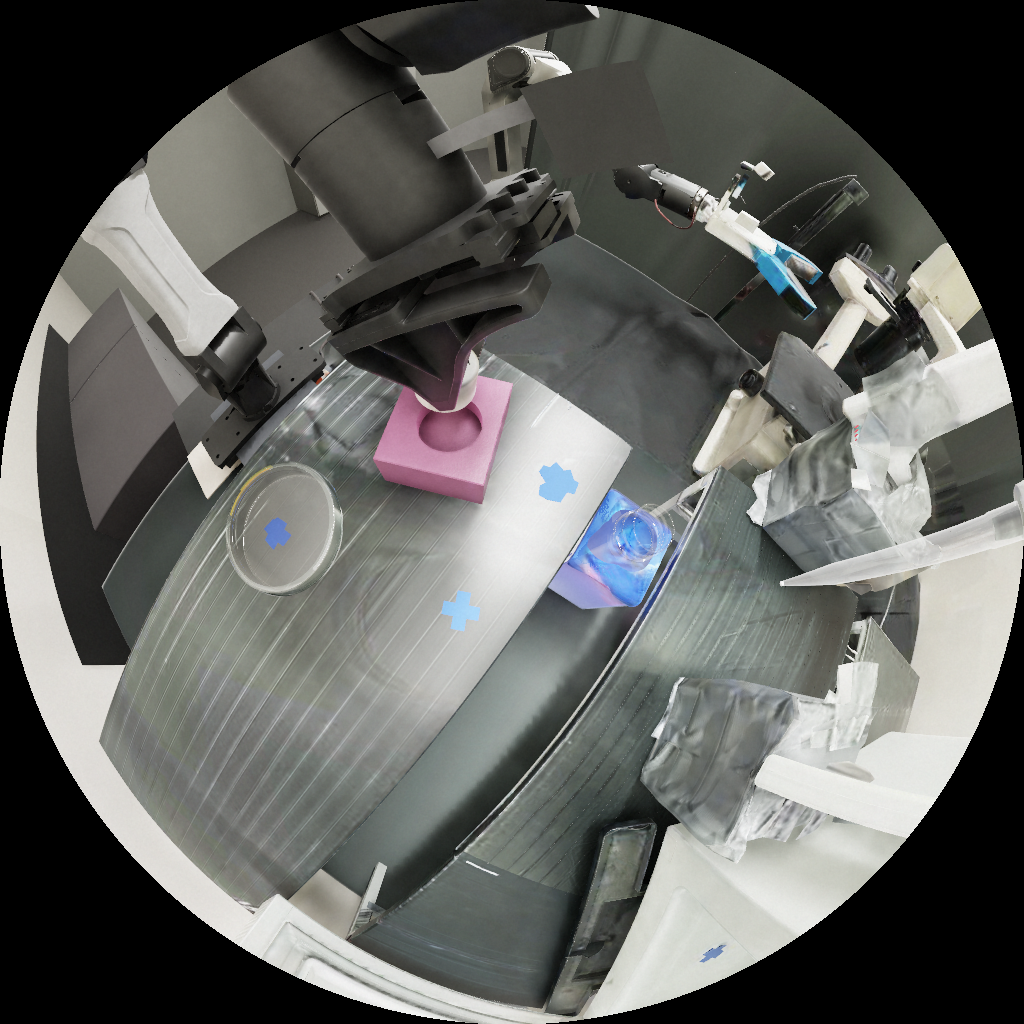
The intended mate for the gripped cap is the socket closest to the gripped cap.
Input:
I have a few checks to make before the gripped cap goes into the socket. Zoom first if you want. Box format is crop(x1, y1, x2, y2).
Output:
crop(380, 310, 560, 490)
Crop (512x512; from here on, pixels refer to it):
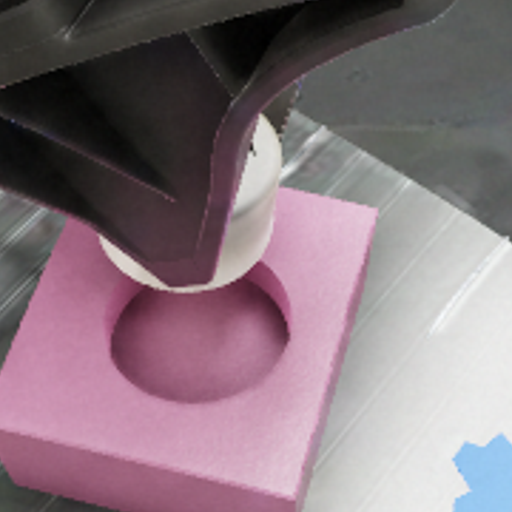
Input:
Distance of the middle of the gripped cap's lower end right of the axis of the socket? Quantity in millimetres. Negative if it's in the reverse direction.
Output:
-0.6
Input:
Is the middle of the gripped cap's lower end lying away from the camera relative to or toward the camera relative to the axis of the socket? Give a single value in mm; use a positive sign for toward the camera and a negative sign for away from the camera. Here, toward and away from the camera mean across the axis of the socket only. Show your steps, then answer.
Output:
Leading end at (184, 218), socket at (197, 319)
Gap along the axis ≈ 6.8 mm
Pushed straight in, it lands at (186, 235)
Its miss has a component of 84.0 px away from the camera
Scale that way ≈ 3.56 px/mm
Offset = 84.0 / 3.56 = 23.6 mm
Answer: -23.6
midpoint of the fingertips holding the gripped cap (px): (229, 208)
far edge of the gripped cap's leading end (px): (179, 151)
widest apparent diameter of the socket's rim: 189 px
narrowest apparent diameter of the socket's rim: 160 px
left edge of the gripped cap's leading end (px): (96, 224)
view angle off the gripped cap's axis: 35 degrees
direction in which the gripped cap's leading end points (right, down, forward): [-0.22, 0.26, 0.94]
